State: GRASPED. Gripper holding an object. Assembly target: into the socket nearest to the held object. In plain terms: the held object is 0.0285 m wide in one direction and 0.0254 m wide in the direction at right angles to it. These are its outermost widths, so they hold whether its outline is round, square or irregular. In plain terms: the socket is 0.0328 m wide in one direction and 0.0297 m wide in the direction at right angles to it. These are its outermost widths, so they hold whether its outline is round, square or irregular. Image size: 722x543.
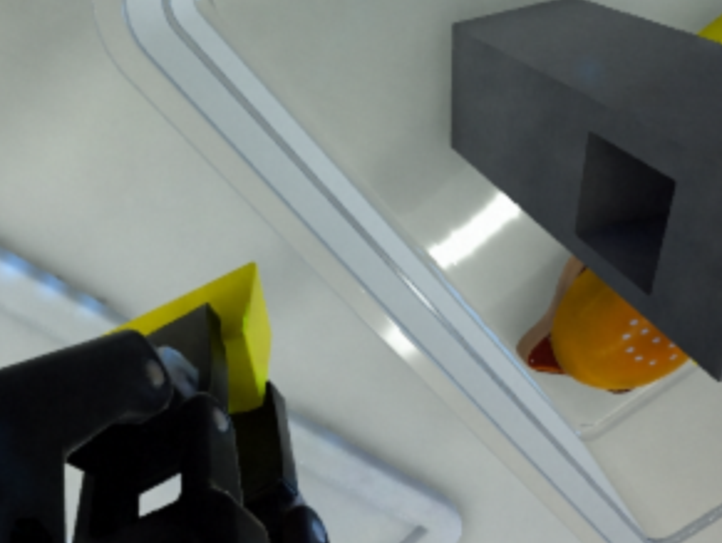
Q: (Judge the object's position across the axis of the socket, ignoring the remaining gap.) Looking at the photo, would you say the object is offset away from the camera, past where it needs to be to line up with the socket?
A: Yes

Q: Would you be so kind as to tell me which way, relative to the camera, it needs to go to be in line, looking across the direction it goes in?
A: Toward the camera

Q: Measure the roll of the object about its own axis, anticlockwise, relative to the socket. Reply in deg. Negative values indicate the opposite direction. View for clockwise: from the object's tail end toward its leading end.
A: -3

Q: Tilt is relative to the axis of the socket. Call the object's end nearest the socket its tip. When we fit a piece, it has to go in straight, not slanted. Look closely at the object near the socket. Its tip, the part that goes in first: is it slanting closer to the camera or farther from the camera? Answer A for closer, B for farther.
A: A

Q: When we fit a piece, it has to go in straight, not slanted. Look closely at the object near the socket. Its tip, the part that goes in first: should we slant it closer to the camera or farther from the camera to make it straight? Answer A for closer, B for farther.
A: B

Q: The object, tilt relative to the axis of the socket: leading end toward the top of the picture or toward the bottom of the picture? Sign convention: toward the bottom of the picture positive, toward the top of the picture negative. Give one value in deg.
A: 8

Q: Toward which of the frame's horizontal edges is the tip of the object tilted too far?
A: Toward the bottom edge

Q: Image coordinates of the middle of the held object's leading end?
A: [260, 334]

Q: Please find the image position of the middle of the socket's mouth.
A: [618, 211]

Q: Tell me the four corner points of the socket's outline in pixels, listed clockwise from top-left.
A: [588, 129], [676, 181], [650, 297], [574, 234]

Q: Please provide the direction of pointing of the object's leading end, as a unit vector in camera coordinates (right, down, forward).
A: [0.97, -0.08, -0.23]

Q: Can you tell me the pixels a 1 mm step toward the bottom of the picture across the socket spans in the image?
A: 4.1

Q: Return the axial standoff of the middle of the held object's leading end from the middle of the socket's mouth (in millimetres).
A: 91.3

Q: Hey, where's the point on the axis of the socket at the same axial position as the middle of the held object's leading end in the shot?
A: [251, 296]

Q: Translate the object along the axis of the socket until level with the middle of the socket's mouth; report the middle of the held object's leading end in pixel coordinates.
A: [620, 251]
